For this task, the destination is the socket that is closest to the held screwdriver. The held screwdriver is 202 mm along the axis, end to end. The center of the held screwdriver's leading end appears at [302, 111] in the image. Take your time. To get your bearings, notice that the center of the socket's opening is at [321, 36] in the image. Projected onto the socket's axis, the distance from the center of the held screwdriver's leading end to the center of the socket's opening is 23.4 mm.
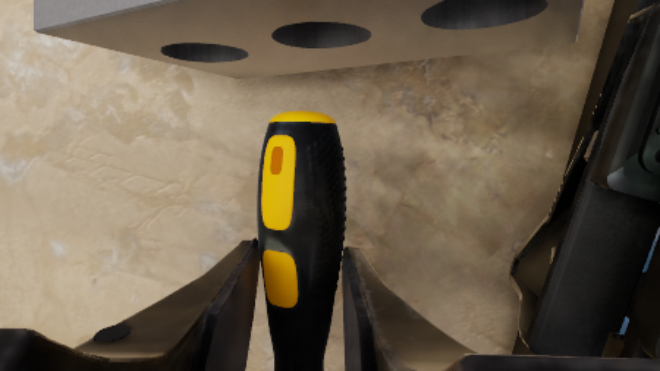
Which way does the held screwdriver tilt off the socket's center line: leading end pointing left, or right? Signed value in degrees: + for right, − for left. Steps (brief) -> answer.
Leading end at [302, 111]
50 mm back along its center line: [300, 264]
If it were straight, that would be at [303, 265]
The difference has a component of 3.5 px left
At about 3.07 px/mm, that's 3.5 / 3.07 = 1.1 mm
Its back end leans asin(1.1 / 50) = 1° that way, so its leading end points right
=> 1
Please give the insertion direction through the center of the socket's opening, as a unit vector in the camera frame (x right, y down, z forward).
[-0.01, -1.00, -0.01]
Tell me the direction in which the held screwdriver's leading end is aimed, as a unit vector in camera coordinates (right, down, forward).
[0.02, -1.00, -0.03]
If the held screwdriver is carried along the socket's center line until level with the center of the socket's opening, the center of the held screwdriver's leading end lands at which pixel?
[302, 38]
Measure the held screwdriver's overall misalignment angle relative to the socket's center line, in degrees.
2°
